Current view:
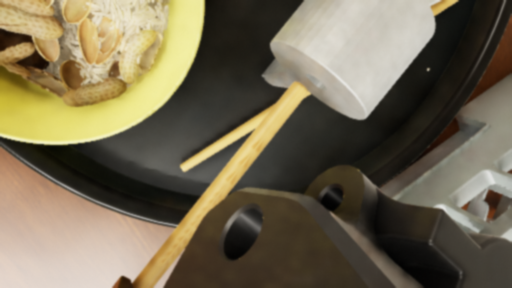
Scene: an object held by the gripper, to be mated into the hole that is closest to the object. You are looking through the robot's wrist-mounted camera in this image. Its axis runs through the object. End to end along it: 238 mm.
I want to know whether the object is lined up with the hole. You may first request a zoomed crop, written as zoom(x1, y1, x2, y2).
zoom(240, 40, 350, 150)
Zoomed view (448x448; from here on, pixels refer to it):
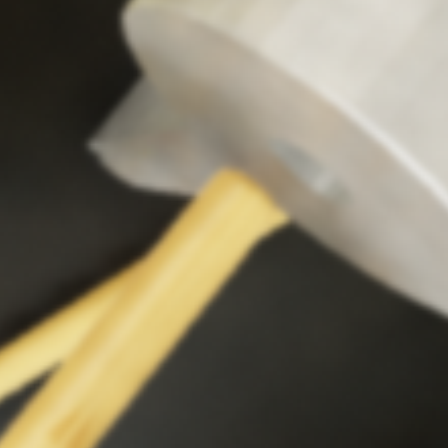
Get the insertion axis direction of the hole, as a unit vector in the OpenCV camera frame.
[0.63, -0.78, 0.00]
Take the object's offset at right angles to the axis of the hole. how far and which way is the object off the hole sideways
3.6 mm left
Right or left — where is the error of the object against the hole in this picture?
Left
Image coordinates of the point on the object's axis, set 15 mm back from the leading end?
(155, 307)
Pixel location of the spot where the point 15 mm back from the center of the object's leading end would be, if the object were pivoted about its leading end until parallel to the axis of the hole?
(154, 306)
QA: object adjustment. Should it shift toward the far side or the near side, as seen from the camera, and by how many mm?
Far side, 4.1 mm
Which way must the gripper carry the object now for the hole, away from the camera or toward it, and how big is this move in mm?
Away from the camera, 4.1 mm.
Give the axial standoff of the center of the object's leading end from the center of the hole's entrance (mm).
5.6
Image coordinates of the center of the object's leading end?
(252, 186)
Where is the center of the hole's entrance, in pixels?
(310, 172)
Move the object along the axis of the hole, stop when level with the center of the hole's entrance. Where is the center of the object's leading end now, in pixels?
(288, 141)
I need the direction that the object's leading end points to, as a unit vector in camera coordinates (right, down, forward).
[0.62, -0.78, 0.01]
